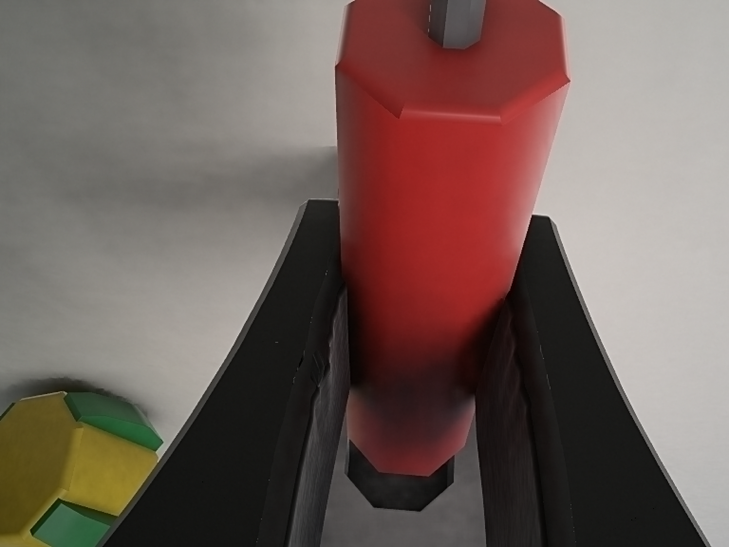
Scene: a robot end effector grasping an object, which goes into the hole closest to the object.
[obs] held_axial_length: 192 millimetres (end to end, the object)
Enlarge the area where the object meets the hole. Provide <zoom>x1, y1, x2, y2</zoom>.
<zoom>150, 97, 600, 547</zoom>
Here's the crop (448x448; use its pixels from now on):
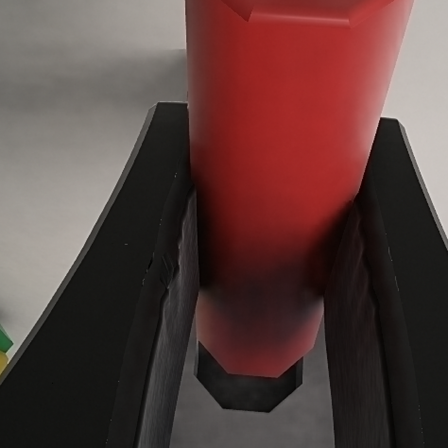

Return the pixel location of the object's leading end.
(255, 322)

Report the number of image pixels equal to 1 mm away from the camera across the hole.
5.2

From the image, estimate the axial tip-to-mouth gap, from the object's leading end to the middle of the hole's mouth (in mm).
23 mm

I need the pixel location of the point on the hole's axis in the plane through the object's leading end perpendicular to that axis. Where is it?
(255, 304)

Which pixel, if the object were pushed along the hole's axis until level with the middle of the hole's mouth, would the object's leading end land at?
(249, 373)

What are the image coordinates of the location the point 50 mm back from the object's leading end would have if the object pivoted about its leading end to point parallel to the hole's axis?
(280, 128)

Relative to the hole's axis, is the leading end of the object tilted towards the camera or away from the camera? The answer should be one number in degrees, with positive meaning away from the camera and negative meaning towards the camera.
0

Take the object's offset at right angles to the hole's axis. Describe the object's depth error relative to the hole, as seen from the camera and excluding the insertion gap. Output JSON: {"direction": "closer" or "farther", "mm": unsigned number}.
{"direction": "closer", "mm": 3}

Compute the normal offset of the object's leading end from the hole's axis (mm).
3 mm
